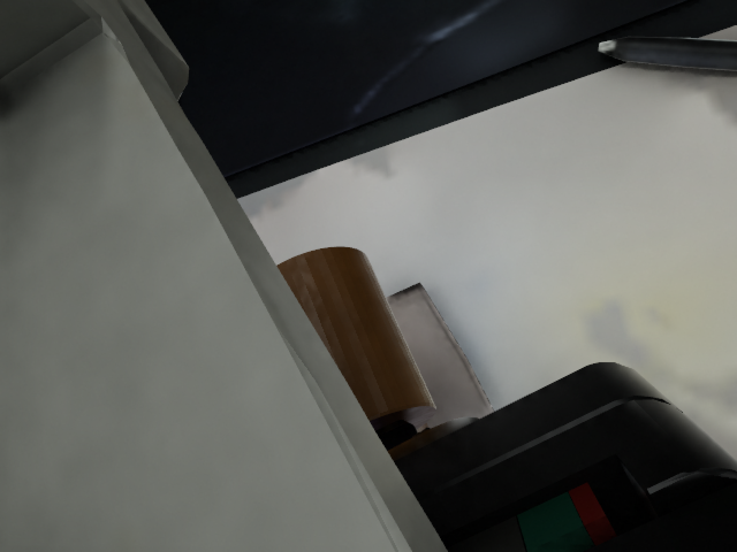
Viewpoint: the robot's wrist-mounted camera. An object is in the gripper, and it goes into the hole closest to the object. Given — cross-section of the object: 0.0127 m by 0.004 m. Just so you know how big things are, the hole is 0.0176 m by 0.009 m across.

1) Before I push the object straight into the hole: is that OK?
No. Swing the object's rear end 3° closer to the camera, pivoting on its leading end. Turn it 9° counterclockwise, as seen from its rear end. Move the object 0.36 cm left and 0.19 cm farther from the camera. Then slide it straight in.
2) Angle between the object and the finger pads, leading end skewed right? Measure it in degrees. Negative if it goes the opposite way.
0
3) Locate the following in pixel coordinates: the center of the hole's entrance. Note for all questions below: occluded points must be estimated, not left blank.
(370, 438)
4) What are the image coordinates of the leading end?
(385, 432)
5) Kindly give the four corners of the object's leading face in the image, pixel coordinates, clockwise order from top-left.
(357, 444), (411, 419), (412, 421), (360, 446)
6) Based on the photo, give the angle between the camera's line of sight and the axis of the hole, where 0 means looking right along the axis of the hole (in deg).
78
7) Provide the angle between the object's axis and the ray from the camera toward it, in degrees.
81
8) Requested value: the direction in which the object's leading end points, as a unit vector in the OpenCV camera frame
[-0.40, -0.84, 0.38]
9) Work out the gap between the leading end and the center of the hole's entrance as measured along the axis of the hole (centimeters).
0.06
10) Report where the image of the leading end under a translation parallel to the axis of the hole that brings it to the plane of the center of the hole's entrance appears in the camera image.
(384, 430)
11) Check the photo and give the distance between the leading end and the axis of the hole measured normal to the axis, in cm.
0.40
